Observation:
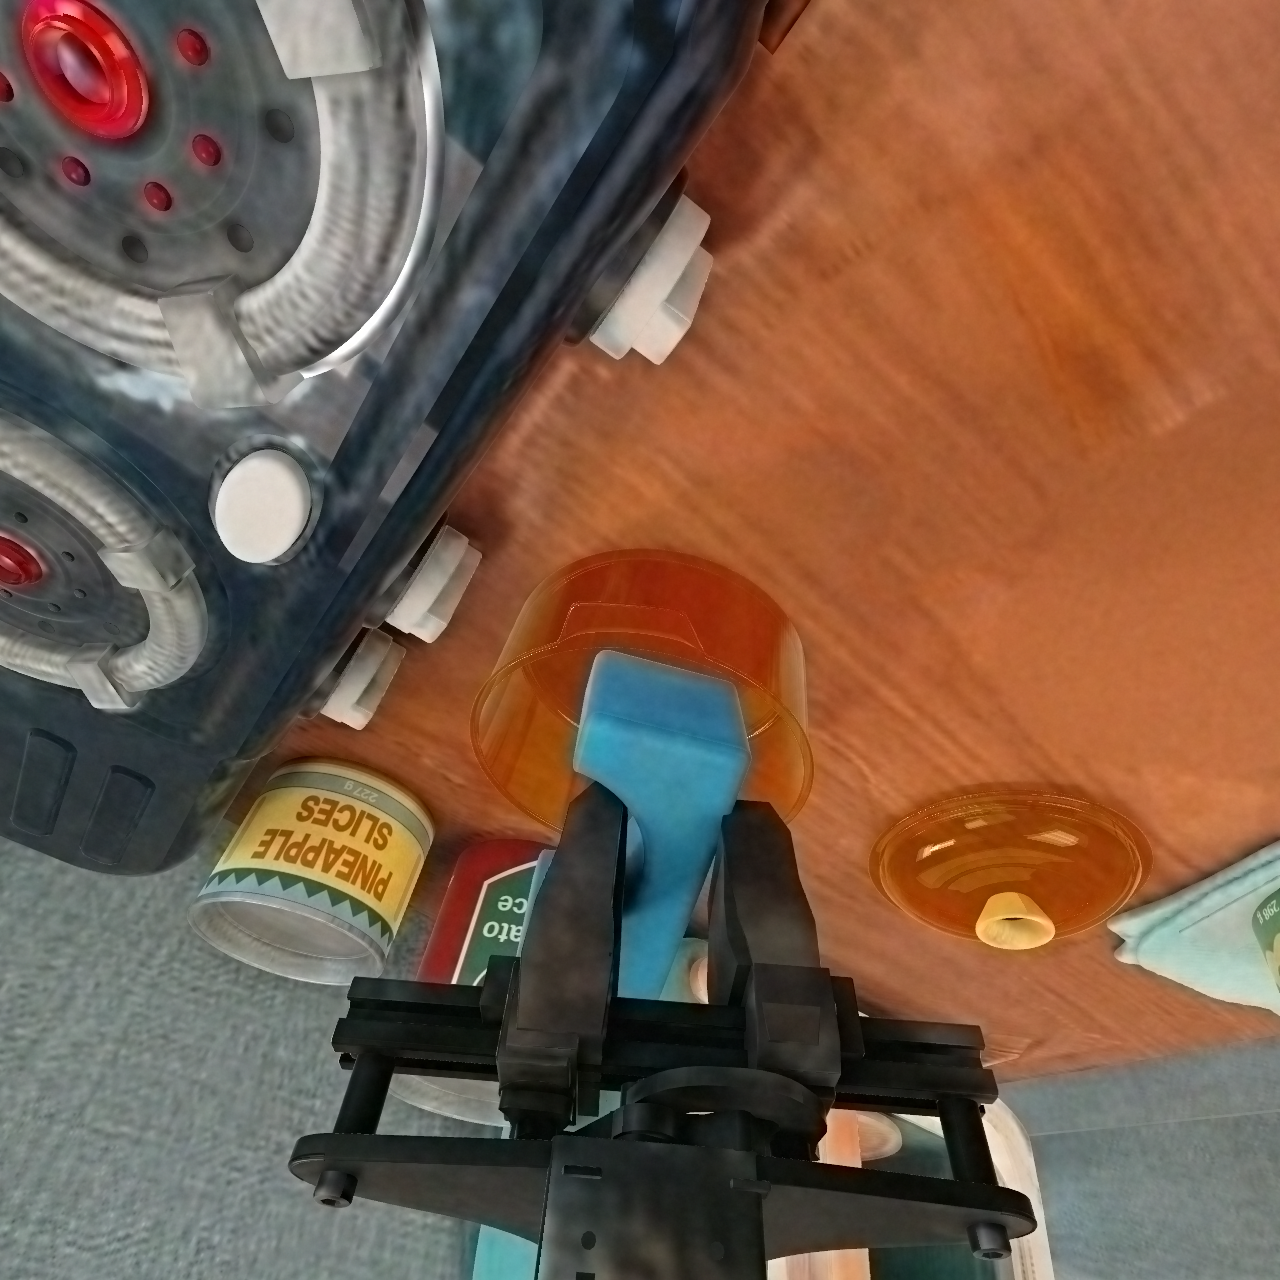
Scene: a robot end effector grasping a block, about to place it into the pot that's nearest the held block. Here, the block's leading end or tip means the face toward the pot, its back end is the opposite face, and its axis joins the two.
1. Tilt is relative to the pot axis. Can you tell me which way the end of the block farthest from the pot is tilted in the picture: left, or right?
Right
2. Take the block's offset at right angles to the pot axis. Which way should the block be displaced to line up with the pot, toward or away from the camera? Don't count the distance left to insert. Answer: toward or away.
away
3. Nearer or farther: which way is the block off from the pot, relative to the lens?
Nearer
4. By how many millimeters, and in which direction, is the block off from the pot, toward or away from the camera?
15.3 mm toward the camera
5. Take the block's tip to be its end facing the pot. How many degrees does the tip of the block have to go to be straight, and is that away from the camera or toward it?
22°, toward the camera
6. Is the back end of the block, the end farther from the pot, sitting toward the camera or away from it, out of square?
Toward the camera
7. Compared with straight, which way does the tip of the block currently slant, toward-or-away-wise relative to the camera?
Away from the camera
